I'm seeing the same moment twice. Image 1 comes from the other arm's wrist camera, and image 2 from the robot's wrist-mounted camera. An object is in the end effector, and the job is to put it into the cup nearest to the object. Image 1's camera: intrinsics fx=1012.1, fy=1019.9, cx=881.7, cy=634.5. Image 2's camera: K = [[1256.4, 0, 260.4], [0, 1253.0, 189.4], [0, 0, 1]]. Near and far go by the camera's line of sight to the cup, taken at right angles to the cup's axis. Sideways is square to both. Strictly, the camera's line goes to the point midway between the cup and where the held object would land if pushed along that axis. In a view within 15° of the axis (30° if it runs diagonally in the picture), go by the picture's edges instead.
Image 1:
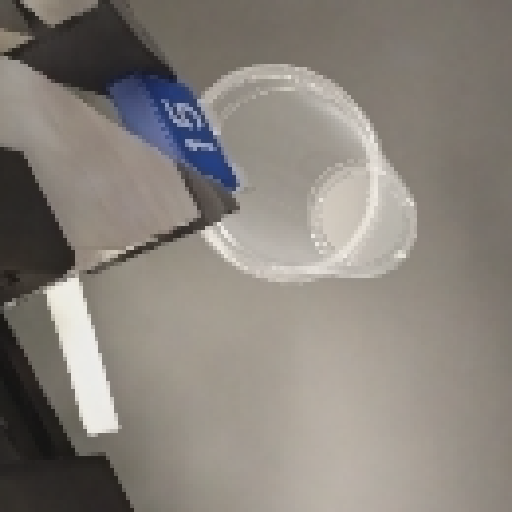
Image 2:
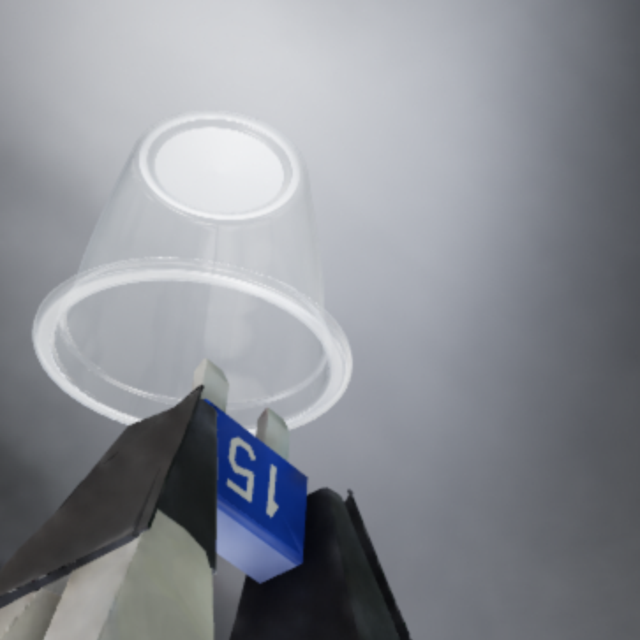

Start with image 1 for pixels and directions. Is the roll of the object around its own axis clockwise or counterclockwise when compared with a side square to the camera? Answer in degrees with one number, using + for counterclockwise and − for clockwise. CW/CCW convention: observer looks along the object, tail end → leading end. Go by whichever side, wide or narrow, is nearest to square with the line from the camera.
32
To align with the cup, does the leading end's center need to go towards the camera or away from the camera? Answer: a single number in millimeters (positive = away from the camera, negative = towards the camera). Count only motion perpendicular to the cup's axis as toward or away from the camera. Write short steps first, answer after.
Image 1: leading end at (235, 151), cup at (279, 173)
Image 2: leading end at (244, 389), cup at (191, 363)
Let g be the gap along the axis, d the offset away from image 1's camera, and s the offset downward in image 1
s ≈ 0.4 mm
In image 1 it looks 8.2 mm out along the axis: 0.53 g + 0.85 d = 8.2
In image 2 it looks 2.5 mm out along the axis: 0.85 g - 0.01 d - 0.52 s = 2.5
Solving: g = 3.3 mm, d = 7.6 mm
Answer: -7.6
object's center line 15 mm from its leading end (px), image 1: (182, 140)
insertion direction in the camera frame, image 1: [-0.01, -0.13, 0.99]
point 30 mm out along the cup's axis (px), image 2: (160, 575)
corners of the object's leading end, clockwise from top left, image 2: (199, 358), (207, 353), (288, 419), (281, 423)
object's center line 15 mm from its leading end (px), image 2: (234, 478)
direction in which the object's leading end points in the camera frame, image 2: [0.08, -0.62, 0.78]
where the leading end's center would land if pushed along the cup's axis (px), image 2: (247, 369)
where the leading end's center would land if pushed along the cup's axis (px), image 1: (245, 156)
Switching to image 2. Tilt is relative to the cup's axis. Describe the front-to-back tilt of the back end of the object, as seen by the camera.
Leaning toward the camera
